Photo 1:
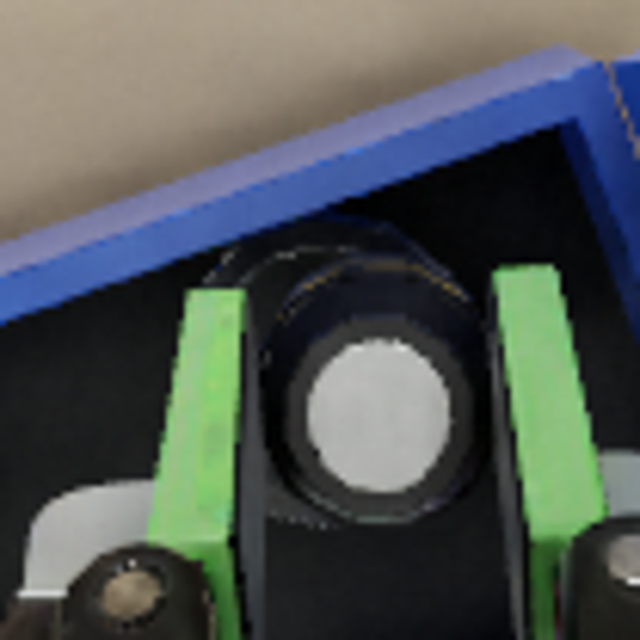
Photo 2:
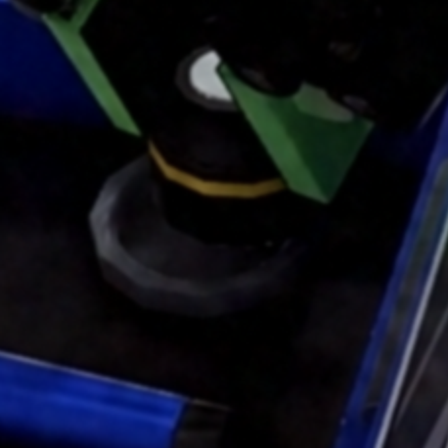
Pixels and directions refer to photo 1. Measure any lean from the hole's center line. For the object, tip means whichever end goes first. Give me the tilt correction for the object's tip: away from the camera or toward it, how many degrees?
Toward the camera, 6°

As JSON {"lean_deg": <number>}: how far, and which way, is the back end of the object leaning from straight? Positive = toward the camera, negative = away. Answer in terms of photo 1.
{"lean_deg": 6}

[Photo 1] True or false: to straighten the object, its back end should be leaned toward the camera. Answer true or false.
false

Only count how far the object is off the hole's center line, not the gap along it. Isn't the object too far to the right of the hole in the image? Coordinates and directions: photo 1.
Yes

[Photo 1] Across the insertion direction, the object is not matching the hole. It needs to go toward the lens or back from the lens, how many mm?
Back from the lens, 2.6 mm.
